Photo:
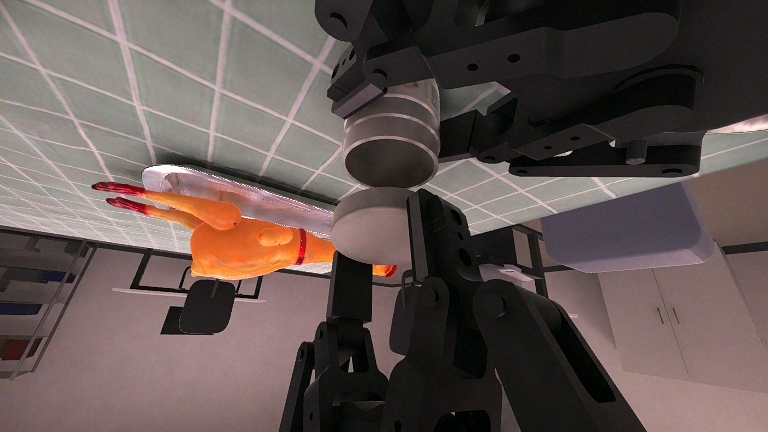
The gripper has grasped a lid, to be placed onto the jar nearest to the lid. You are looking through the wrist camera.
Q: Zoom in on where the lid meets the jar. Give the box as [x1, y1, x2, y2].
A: [300, 120, 460, 280]
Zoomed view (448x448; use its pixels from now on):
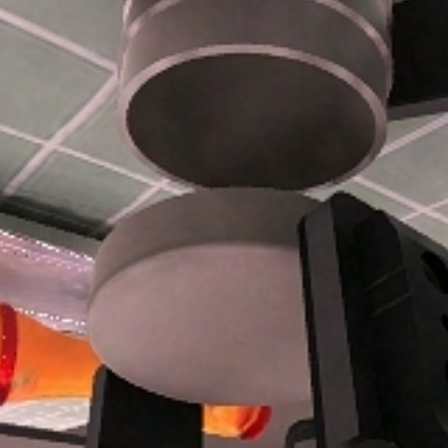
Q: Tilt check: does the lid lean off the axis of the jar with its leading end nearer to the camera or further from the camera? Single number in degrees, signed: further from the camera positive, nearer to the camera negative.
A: 14
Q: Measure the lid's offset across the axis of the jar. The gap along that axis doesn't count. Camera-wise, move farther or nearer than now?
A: Nearer
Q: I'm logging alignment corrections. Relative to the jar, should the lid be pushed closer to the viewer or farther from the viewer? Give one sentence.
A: It should be pushed closer to the viewer.
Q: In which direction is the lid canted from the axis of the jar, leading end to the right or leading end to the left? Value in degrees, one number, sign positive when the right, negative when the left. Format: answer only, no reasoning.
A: -3
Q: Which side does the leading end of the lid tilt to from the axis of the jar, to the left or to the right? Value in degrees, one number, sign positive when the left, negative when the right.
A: 3
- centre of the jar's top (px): [250, 135]
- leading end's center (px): [241, 286]
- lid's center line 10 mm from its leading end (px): [241, 334]
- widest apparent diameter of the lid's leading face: 297 px
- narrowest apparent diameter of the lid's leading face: 172 px
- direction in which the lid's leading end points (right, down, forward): [0.01, -0.80, 0.59]
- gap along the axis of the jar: 0.021 m
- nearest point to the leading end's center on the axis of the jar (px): [243, 250]
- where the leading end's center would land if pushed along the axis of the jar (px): [247, 182]
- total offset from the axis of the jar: 0.016 m
